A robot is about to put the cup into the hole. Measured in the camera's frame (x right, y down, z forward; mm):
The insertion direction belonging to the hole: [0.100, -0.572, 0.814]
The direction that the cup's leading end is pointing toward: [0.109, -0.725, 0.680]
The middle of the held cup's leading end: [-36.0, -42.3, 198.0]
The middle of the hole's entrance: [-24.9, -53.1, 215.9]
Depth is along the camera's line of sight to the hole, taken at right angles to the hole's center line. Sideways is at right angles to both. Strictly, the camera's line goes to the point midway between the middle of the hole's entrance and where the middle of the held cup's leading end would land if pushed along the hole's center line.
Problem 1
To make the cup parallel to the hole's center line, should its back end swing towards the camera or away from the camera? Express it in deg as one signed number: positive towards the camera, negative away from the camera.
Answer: +10
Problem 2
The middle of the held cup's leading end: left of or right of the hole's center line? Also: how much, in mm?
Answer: 8 mm left
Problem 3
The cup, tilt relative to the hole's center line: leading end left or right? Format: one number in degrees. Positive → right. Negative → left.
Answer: -6
